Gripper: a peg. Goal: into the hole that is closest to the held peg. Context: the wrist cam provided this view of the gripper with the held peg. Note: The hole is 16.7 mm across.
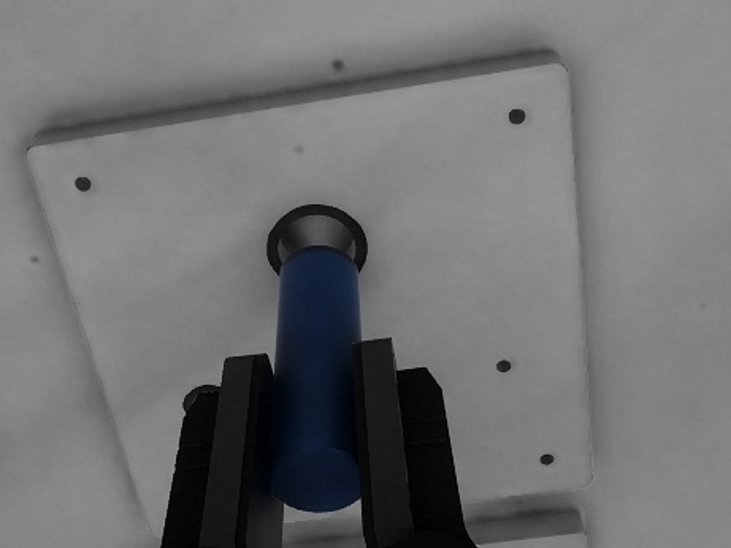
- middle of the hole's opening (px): [316, 249]
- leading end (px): [319, 274]
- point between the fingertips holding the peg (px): [318, 414]
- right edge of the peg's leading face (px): [358, 274]
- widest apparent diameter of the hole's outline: 78 px
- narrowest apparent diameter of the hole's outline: 67 px
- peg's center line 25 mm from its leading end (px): [318, 364]
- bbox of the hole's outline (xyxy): [277, 214, 355, 282]
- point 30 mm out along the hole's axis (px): [316, 331]
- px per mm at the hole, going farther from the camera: 4.0
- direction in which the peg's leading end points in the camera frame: [0.02, -0.54, 0.84]

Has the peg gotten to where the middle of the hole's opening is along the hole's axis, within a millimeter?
no
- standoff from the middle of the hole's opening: 11 mm
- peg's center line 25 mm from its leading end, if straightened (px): [319, 348]
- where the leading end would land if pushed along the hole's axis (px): [319, 247]

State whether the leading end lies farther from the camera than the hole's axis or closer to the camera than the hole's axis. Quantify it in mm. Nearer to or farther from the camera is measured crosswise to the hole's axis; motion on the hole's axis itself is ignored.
0 mm

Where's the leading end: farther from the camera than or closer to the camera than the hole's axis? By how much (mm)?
0 mm

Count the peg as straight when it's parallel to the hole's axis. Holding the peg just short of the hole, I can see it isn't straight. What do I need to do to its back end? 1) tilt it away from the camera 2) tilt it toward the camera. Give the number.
2

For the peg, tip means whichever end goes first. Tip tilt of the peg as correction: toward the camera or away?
As correction, the tip should be tilted 9° away from the camera.
